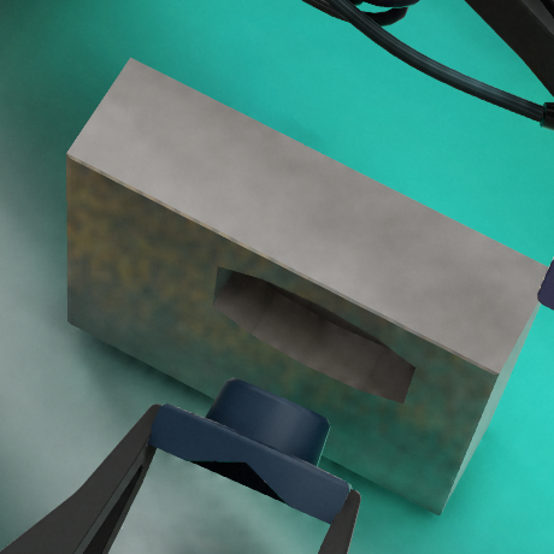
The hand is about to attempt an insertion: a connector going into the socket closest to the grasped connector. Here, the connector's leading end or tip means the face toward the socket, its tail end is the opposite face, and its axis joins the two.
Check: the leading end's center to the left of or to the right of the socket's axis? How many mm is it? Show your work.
Leading end at [280, 398], socket at [311, 335]
Gap along the axis ≈ 17.9 mm
Pushed straight in, it lands at [314, 341]
Its miss has a component of 5.0 px to the right
Scale that way ≈ 4.0 px/mm
Offset = 5.0 / 4.0 = 1.2 mm
=> 1.2 mm right
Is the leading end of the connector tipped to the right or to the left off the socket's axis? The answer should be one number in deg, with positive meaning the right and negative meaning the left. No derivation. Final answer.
-7
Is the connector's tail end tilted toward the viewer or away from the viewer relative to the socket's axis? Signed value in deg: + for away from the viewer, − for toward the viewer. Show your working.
If it were straight, the connector would be seen about 67° from end-on
It's seen about 88° from end-on
Its tail end leans 88 - 67 = 21° away from the viewer, so its leading end points toward the viewer
=> 21
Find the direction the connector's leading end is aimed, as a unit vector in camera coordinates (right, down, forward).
[0.40, -0.91, 0.02]
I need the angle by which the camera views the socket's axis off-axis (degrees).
65
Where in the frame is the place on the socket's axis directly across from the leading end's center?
[278, 392]
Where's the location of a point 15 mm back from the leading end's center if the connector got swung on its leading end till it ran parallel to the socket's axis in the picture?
[252, 446]
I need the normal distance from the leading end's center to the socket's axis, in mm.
2.5
